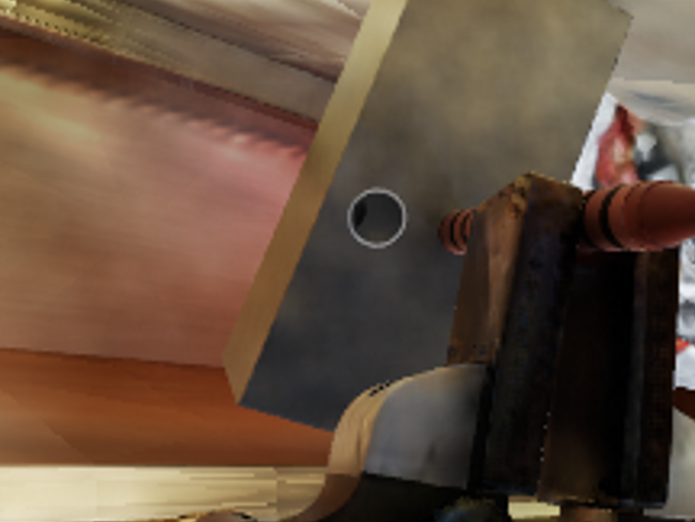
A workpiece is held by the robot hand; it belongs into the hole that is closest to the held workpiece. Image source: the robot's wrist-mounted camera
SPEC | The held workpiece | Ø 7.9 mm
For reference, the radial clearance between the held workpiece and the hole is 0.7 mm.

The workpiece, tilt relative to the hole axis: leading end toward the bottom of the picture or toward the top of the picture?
down
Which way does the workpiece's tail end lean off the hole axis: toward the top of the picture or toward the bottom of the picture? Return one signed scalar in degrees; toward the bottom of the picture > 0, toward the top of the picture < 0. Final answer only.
-5.3
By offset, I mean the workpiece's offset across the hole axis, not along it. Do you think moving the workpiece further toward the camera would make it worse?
No
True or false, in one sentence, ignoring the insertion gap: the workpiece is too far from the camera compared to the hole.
True, it is too far from the camera.
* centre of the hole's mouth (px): x=377, y=217
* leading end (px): x=457, y=232
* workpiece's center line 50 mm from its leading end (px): x=570, y=222
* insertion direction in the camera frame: [-0.41, -0.02, 0.91]
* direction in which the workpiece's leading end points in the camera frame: [-0.42, 0.08, 0.90]
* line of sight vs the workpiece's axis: 17.5°
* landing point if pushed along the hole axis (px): x=455, y=232
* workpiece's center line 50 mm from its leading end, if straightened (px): x=568, y=257
